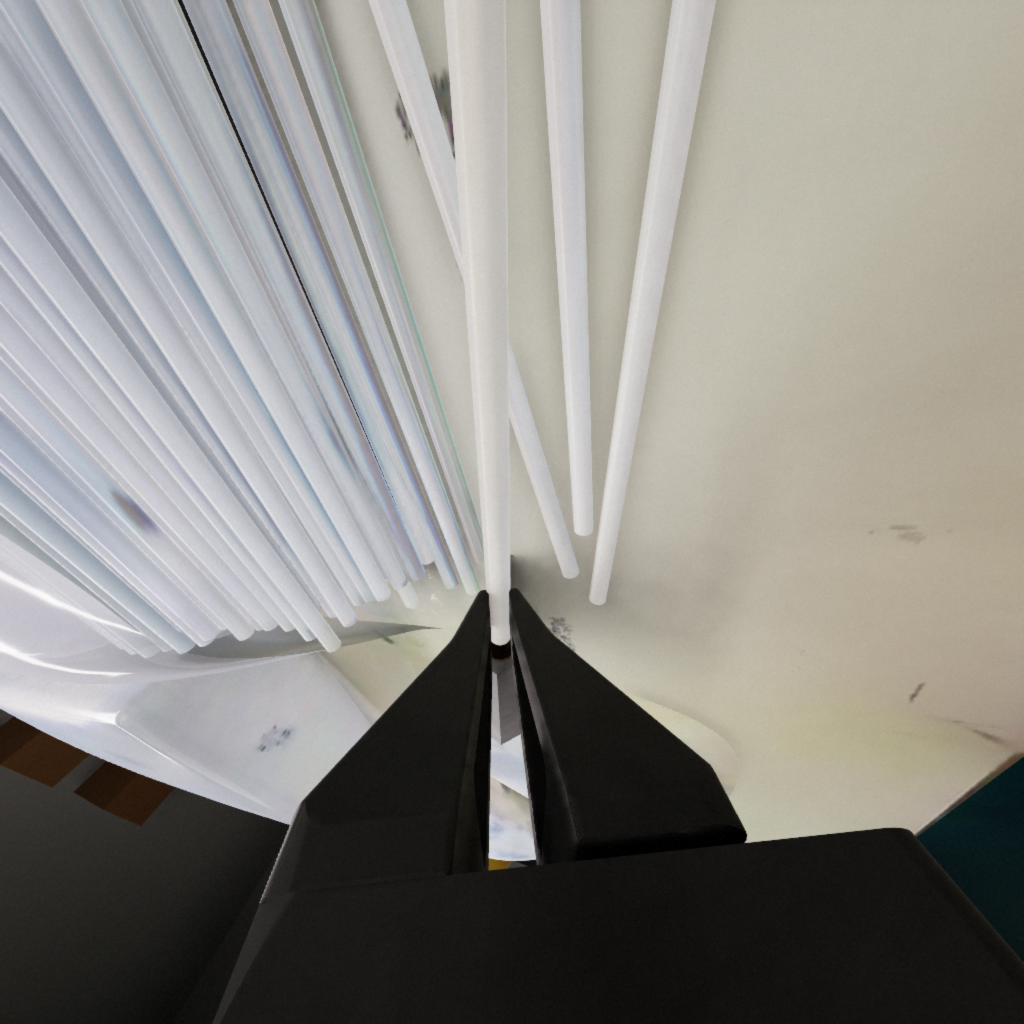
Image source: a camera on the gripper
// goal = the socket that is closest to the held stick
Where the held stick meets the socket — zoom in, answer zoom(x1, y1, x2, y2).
zoom(450, 570, 550, 670)
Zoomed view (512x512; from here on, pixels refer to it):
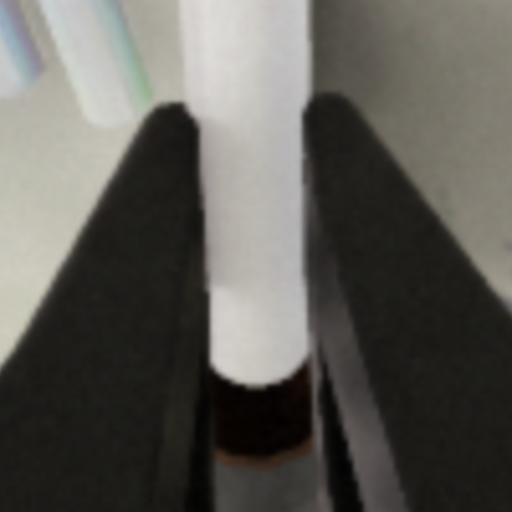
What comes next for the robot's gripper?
Move the held stick 1.6 mm towards the camera. Then guide it straight in.
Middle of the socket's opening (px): (256, 384)
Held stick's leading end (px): (257, 340)
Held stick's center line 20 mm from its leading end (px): (250, 163)
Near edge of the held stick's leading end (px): (259, 389)
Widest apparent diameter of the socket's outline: 158 px
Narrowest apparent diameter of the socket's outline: 141 px
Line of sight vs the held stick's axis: 32.9 deg
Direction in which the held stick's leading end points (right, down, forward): [0.00, 0.80, 0.60]
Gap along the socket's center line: 3.1 mm
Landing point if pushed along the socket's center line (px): (258, 364)
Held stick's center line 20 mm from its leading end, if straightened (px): (249, 159)
